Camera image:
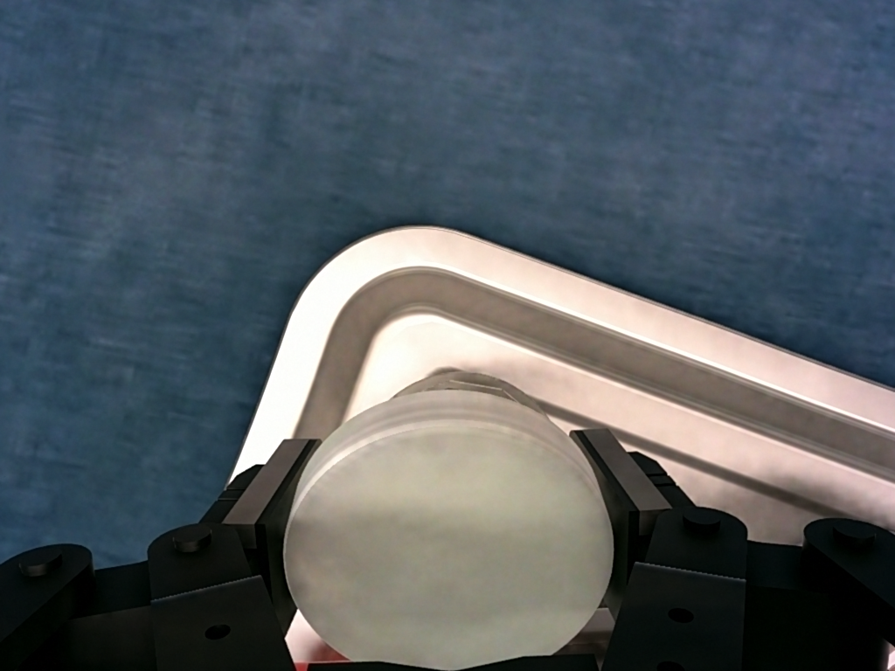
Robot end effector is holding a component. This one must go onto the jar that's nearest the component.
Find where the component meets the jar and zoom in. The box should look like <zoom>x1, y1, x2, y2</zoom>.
<zoom>200, 171, 700, 671</zoom>
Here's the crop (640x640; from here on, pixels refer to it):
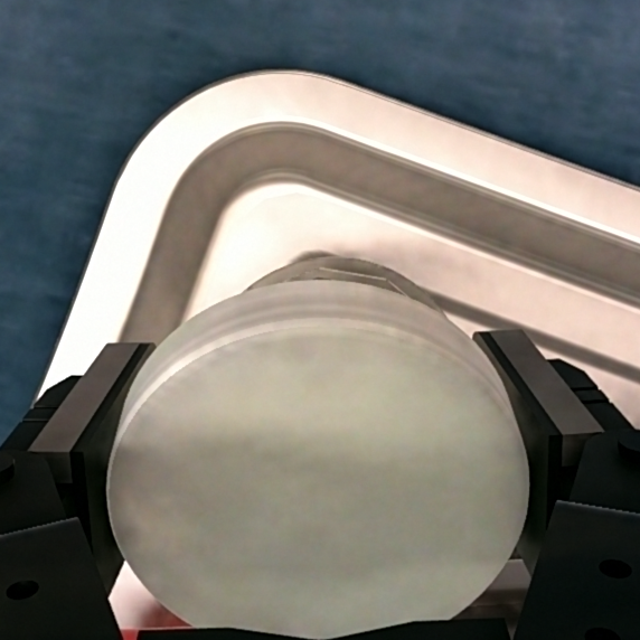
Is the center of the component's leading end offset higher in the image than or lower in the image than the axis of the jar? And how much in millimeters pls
0 mm
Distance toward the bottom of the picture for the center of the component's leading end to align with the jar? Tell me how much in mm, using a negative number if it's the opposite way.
0
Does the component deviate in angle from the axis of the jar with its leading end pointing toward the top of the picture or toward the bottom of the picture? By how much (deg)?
up, 26 deg
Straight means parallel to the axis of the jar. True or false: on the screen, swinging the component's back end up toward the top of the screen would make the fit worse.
False
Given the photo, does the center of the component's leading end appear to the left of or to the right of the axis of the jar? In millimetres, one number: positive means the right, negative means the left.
0
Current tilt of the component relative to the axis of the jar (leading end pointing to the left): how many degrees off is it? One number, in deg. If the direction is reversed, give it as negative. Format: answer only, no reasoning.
4
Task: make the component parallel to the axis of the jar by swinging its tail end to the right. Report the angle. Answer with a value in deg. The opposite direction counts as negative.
-4
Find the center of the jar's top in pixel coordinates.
(330, 405)
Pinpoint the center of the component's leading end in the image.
(317, 451)
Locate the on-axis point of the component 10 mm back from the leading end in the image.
(318, 503)
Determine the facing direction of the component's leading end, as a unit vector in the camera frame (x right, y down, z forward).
[-0.02, -0.41, 0.91]
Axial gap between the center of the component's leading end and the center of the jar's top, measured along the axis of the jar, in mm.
Can't tell exactly from nearly end-on: roughly 31 to 49 mm. A side view would settle it.
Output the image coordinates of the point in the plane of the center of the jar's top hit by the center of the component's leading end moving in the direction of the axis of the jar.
(331, 405)
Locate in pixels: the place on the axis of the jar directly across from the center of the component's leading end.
(316, 451)
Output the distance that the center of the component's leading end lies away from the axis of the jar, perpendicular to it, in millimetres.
0 mm
